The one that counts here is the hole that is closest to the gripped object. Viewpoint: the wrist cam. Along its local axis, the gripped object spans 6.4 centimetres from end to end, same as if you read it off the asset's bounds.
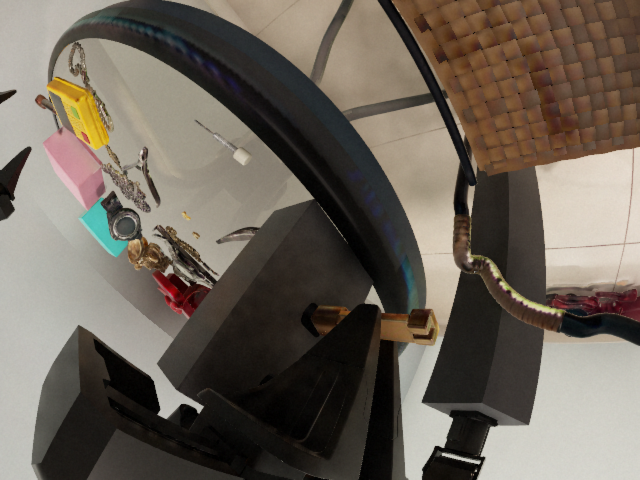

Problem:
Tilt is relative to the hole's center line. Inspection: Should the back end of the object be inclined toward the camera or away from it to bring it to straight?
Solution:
The back end should be inclined 5° toward the camera.
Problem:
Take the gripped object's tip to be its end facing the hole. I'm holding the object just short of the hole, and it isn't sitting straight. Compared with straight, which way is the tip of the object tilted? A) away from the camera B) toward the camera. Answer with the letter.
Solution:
B
